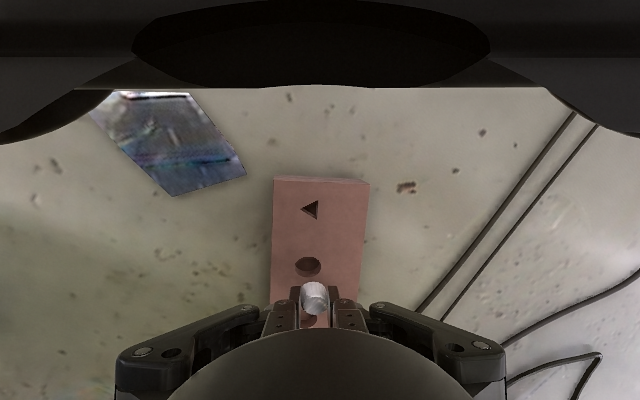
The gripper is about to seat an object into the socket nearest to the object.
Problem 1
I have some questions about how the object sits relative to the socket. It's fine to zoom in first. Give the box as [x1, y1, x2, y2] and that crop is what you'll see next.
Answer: [260, 230, 360, 330]
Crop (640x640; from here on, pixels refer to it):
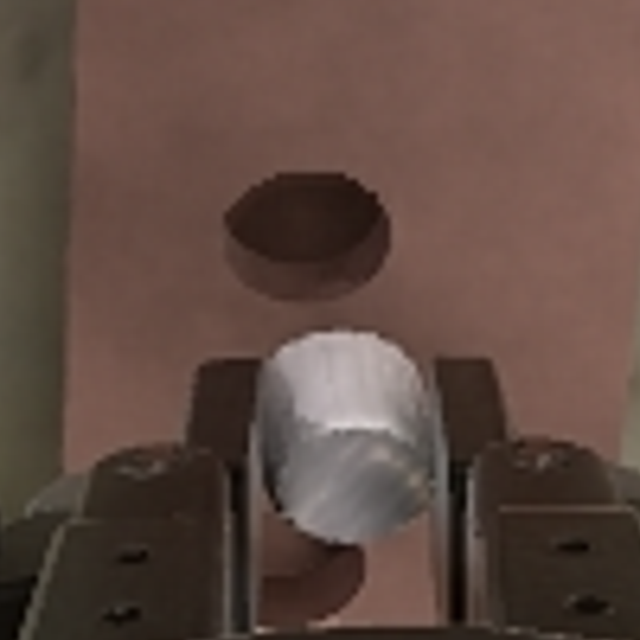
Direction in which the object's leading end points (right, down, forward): [-0.11, -0.18, 0.98]
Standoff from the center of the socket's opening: 18 mm
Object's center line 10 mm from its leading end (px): [345, 449]
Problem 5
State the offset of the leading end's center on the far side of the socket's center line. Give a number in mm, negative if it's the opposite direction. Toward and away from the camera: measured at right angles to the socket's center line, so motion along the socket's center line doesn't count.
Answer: 10
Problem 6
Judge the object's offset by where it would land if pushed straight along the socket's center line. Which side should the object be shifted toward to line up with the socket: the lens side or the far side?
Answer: the lens side
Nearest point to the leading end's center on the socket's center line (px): [318, 319]
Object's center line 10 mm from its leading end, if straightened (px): [346, 453]
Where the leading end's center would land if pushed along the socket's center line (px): [324, 309]
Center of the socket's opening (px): [306, 238]
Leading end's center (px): [337, 397]
